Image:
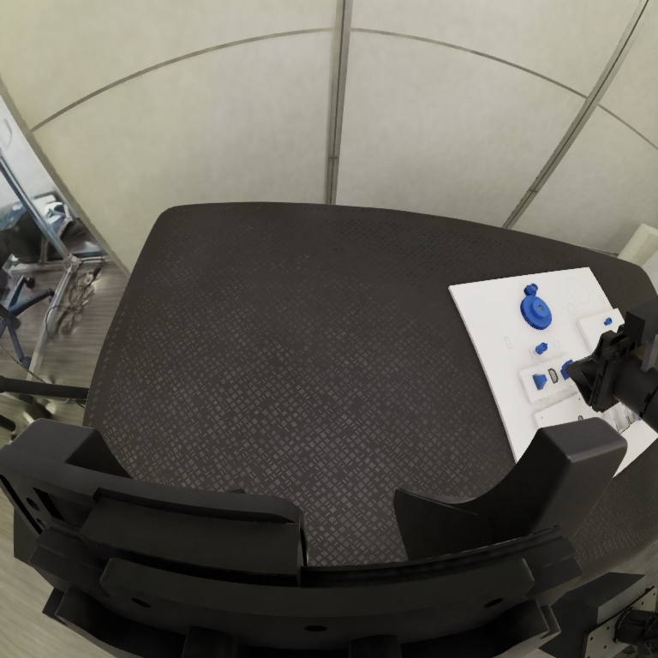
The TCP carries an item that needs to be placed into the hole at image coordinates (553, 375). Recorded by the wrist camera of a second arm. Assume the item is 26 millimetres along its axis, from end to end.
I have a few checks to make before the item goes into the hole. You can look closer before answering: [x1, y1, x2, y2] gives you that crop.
[490, 320, 590, 420]
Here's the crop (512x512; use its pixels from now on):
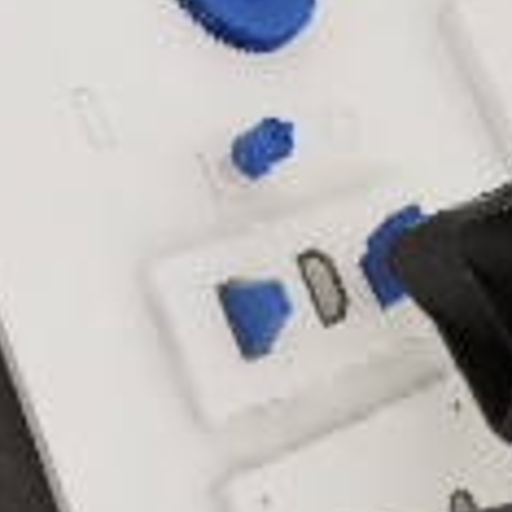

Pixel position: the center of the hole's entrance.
[324, 285]

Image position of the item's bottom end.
[378, 282]

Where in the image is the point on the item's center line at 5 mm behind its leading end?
[386, 274]

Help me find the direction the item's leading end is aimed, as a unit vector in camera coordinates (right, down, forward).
[0.12, 0.57, 0.82]

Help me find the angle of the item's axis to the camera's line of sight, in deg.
41

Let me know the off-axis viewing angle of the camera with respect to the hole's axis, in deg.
46

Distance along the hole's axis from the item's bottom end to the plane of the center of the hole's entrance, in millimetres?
12.7 mm

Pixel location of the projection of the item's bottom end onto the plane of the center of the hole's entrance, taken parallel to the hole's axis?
[353, 297]

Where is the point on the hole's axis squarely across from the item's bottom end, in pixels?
[350, 269]

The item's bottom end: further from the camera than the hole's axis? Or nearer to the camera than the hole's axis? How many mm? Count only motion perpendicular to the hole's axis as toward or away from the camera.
8.9 mm further

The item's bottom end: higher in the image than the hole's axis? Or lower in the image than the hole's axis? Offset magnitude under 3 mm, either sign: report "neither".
Lower

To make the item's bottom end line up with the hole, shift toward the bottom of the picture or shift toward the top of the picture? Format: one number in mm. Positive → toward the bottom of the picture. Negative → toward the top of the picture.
-7.6

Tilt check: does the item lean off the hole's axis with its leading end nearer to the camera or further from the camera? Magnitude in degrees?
7° further
